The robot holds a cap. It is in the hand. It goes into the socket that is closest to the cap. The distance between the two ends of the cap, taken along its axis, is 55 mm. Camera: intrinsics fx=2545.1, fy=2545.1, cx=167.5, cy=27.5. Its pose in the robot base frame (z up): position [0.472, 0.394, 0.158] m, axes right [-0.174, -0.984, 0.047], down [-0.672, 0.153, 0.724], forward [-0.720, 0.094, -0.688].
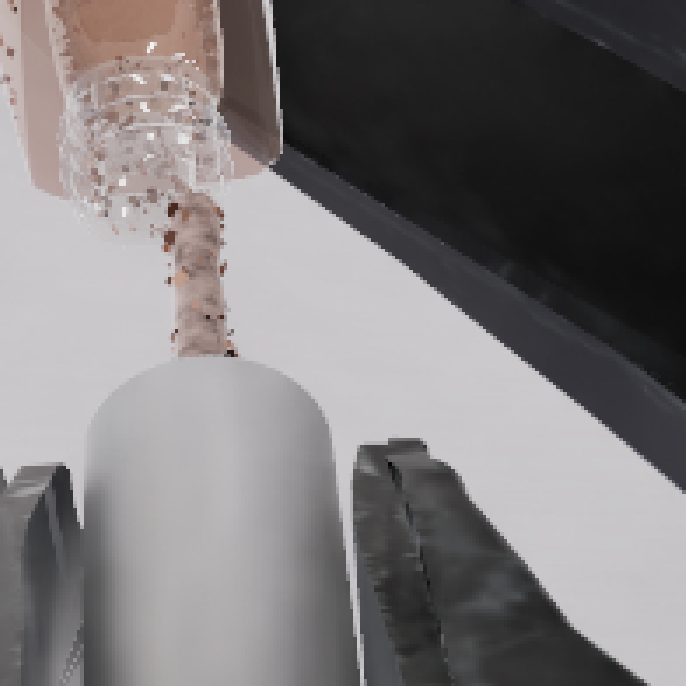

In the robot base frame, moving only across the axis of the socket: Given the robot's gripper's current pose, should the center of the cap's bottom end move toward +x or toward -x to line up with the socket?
-x
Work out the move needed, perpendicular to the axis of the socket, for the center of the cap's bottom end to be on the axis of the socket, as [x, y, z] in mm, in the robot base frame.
[-2.2, 3.3, 0.0]
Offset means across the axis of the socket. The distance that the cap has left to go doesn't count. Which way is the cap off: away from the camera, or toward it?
toward
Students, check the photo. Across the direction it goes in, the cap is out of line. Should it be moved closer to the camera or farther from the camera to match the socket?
Farther
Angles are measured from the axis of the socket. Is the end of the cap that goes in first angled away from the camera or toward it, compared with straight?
away
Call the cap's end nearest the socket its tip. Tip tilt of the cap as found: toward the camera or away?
As found, the tip is tilted 15° away from the camera.
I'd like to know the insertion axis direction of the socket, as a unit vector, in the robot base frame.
[0.00, 0.00, -1.00]
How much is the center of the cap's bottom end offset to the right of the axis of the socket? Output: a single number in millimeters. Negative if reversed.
3.0
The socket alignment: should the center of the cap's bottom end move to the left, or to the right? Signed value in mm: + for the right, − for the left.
-3.0
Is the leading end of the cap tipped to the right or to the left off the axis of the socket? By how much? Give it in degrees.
Right, 1°
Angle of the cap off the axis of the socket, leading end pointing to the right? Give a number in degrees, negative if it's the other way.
1
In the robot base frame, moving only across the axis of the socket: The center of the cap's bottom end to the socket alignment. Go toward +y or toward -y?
+y
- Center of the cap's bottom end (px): x=192, y=210
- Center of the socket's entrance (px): x=148, y=203
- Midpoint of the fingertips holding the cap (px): x=194, y=316
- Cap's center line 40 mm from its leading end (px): x=217, y=641
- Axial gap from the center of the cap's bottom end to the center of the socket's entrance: 2.9 mm
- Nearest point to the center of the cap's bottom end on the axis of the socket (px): x=150, y=236
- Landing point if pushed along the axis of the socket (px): x=190, y=177
